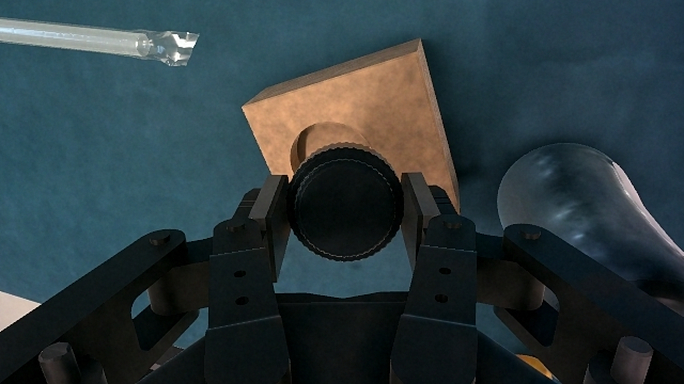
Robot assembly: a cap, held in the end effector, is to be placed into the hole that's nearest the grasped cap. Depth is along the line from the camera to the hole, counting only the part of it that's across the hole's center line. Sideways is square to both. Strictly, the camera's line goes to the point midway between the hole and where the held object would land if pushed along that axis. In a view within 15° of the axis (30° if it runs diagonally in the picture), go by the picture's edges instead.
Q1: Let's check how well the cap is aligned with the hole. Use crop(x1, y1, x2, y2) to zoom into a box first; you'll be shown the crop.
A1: crop(220, 10, 520, 310)
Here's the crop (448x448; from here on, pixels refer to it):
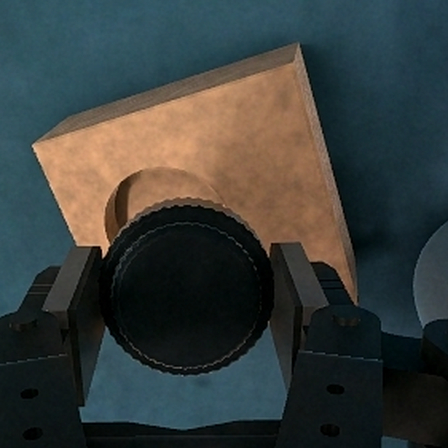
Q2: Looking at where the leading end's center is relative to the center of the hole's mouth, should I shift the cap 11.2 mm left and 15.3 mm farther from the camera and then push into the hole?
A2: Not yet. Swing the cap's back end 4 deg left and 18 deg farther from the camera, pivoting on its leading end. Then make that move, and slide it straight in.
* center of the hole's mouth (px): [166, 228]
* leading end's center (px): [186, 277]
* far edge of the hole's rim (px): [144, 278]
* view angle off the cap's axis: 14 deg
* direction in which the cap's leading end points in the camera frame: [0.01, -0.24, 0.97]
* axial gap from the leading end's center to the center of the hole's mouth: 49.2 mm
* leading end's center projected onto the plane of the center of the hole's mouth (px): [215, 204]
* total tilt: 18 deg
